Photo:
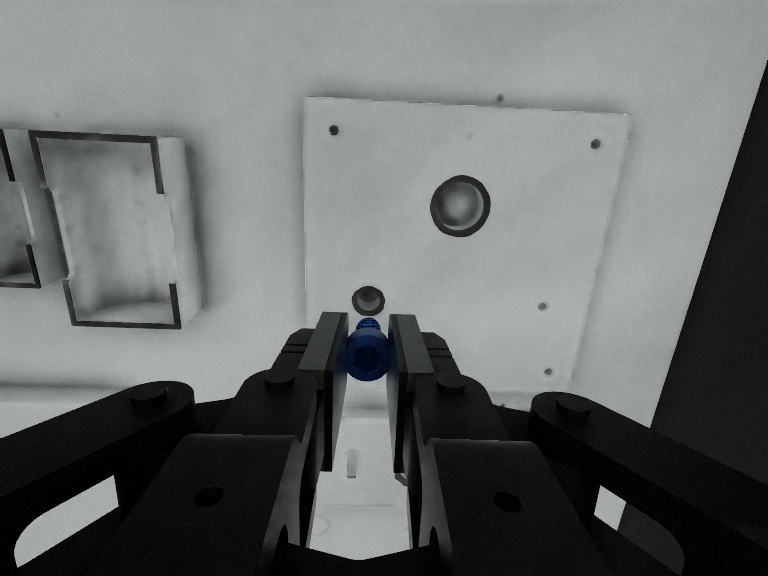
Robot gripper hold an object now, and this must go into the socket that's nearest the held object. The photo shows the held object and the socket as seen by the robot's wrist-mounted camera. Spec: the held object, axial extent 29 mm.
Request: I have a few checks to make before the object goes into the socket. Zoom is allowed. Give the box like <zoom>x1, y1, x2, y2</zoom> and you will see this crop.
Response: <zoom>250, 250, 410, 410</zoom>
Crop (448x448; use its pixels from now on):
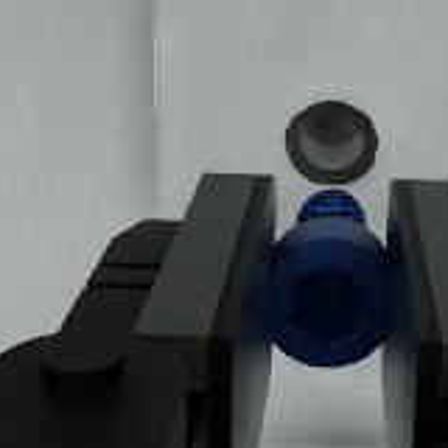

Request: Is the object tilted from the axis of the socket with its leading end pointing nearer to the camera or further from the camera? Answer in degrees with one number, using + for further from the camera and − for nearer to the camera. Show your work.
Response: If it were straight, the object would be seen about 25° from end-on
It's seen about 15° from end-on
Its rear end leans 25 - 15 = 10° nearer to the camera, so its leading end points further from the camera
Answer: 10

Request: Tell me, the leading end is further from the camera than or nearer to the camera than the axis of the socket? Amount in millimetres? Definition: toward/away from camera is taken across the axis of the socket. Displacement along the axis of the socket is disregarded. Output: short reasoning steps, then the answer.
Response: Leading end at (331, 222), socket at (331, 143)
Gap along the axis ≈ 25.9 mm
Pushed straight in, it lands at (333, 142)
Its miss has a component of 1.3 px nearer to the camera
Scale that way ≈ 6.73 px/mm
Offset = 1.3 / 6.73 = 0.2 mm
Answer: nearer, 0.2 mm

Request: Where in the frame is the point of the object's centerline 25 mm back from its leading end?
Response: (329, 291)

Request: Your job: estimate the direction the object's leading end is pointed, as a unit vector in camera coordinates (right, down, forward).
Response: [-0.03, -0.16, 0.99]

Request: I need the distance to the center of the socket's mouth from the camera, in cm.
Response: 15.8 cm

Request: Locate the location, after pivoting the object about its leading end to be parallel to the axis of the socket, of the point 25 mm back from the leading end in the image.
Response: (328, 333)
